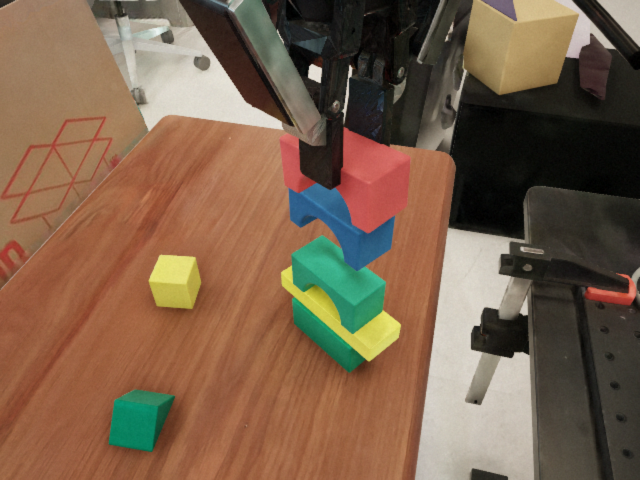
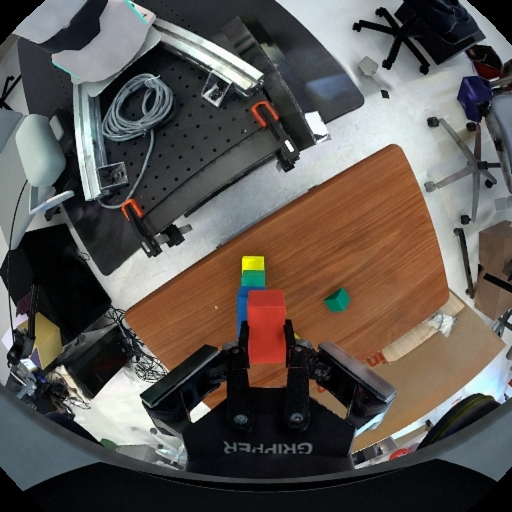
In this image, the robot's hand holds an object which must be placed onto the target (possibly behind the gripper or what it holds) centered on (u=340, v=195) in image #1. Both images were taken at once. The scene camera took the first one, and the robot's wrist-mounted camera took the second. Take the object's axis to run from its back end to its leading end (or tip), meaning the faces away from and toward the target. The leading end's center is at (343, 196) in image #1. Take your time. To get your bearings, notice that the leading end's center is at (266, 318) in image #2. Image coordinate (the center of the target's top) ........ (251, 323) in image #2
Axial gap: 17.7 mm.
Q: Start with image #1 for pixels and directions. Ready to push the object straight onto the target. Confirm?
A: No. Tilt the object's back end 2 deg right and 2 deg toward the camera, pivoting on its leading end. Turn it 3 deg clockwise, as seen from its back end. Move the object 22.7 mm away from the camera. Then slide it straight on.
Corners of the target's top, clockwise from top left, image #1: (286, 182), (323, 163), (397, 210), (359, 234)
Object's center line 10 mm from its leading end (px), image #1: (343, 179)
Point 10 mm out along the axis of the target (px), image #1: (340, 181)
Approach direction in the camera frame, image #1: [0.00, 0.73, 0.68]
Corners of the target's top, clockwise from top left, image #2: (236, 296), (266, 297), (264, 347), (237, 346)
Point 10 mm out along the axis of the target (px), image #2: (250, 329)
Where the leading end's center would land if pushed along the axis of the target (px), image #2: (265, 309)
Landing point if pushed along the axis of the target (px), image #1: (342, 222)
